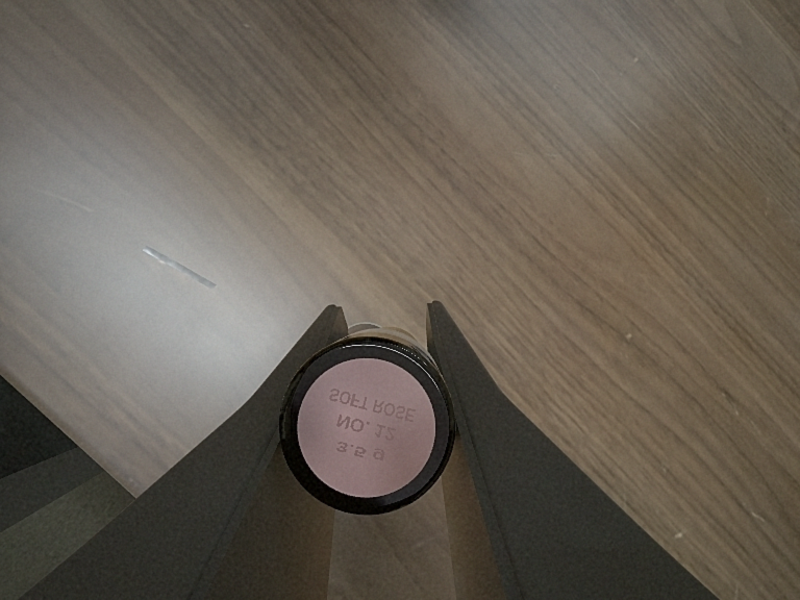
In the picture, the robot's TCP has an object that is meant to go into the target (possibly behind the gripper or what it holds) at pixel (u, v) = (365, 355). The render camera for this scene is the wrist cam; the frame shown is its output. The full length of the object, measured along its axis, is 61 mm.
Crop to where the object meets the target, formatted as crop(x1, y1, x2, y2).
crop(300, 240, 570, 510)
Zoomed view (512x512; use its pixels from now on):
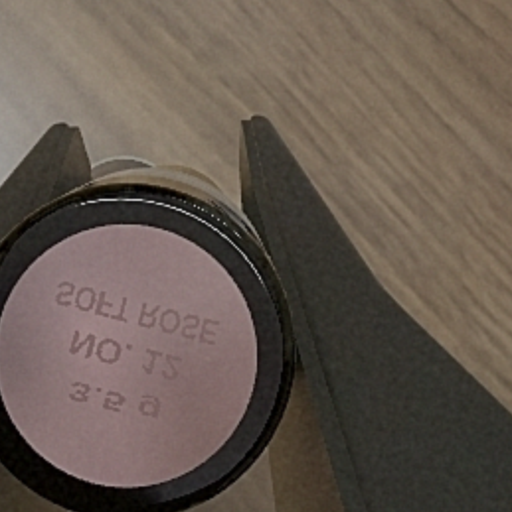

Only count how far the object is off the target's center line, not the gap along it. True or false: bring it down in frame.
False

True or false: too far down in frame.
True

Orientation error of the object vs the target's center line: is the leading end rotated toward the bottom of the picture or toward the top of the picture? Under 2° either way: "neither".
up

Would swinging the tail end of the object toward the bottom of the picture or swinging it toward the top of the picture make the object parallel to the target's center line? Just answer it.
up

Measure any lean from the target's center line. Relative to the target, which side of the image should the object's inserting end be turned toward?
Left

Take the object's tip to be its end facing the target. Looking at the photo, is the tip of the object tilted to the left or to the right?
To the right.
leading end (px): (170, 227)
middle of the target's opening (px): (124, 219)
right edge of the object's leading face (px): (233, 229)
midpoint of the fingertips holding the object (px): (154, 140)
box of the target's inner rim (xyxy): [64, 159, 182, 279]
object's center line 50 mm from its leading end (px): (140, 313)
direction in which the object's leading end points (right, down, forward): [0.02, 0.02, 1.00]

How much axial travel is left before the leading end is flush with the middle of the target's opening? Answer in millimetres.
Hard to tell when looking along the axis: about 11 to 25 mm. A look from the side would settle it.
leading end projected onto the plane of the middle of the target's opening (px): (142, 226)
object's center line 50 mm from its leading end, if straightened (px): (317, 232)
